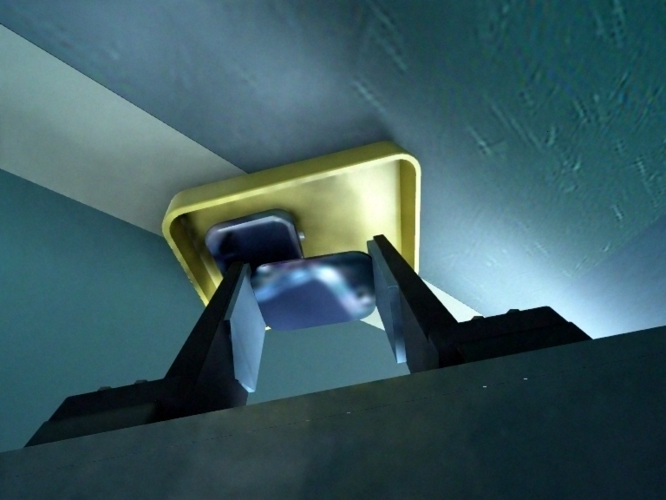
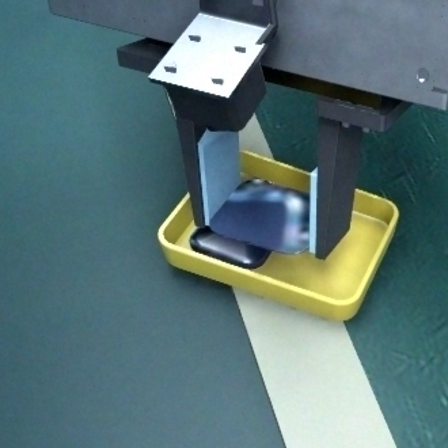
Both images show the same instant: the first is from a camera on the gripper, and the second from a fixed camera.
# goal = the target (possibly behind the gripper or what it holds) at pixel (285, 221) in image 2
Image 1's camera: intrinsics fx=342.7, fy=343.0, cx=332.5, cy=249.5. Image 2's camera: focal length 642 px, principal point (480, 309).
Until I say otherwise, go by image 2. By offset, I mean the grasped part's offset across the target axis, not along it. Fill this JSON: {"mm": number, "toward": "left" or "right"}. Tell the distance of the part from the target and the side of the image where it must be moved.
{"mm": 5.4, "toward": "right"}

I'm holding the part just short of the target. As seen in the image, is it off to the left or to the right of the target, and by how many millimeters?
To the left, 5.4 mm

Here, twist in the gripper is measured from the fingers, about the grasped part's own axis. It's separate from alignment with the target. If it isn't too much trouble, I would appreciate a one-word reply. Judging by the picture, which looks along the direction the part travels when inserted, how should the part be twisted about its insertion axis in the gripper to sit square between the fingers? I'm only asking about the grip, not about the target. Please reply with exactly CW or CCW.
CCW

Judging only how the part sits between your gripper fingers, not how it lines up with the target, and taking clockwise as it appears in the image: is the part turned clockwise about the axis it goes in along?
Yes

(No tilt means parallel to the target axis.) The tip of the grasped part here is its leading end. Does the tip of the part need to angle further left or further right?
Further left

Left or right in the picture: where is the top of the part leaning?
Left

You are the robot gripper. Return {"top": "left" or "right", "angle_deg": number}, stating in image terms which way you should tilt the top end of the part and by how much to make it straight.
{"top": "right", "angle_deg": 7}

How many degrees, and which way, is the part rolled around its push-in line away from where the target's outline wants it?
2° clockwise.

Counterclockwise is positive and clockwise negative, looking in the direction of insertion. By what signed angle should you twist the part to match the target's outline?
+2°

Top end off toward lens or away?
away

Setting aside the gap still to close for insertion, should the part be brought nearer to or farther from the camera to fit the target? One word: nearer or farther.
farther

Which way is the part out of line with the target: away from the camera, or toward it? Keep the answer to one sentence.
It is out of line toward the camera.
